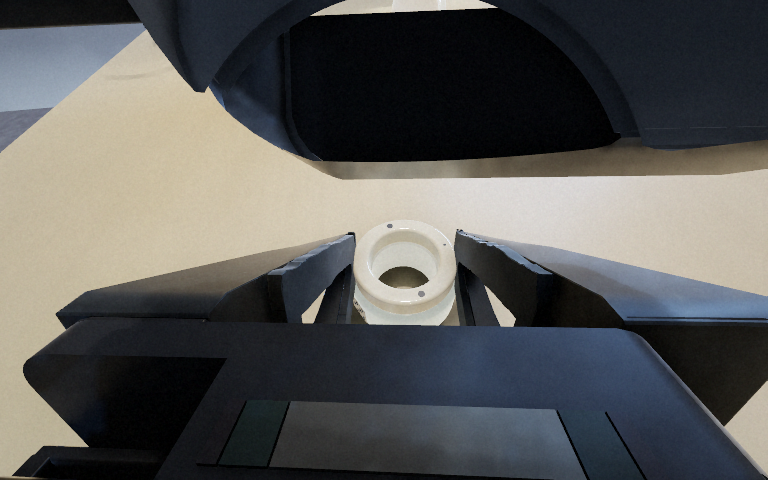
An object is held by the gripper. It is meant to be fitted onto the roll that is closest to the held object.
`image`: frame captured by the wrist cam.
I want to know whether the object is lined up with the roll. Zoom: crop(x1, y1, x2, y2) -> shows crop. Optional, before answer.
crop(260, 190, 490, 420)
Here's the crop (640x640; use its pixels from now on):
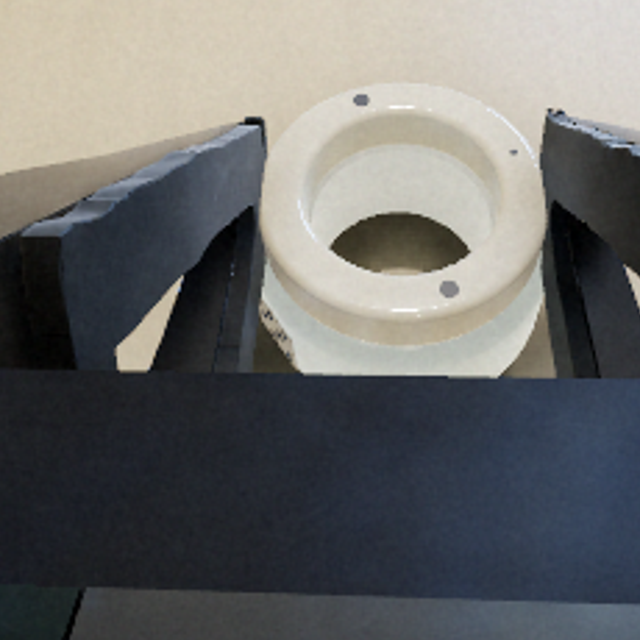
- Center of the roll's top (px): (400, 220)
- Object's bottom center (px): (401, 220)
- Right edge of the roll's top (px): (554, 226)
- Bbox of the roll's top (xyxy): [252, 107, 551, 363]
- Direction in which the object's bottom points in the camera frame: [0.05, 0.63, 0.78]
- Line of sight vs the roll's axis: 33 degrees
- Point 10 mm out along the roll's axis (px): (401, 180)
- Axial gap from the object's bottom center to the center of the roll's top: 2.8 mm
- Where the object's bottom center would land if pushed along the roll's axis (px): (400, 231)

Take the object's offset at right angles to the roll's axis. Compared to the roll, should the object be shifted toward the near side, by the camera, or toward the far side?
Toward the far side, 1.8 mm.

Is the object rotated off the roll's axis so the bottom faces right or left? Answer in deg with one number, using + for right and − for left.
1

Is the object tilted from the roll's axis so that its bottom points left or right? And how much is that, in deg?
Right, 1 degree
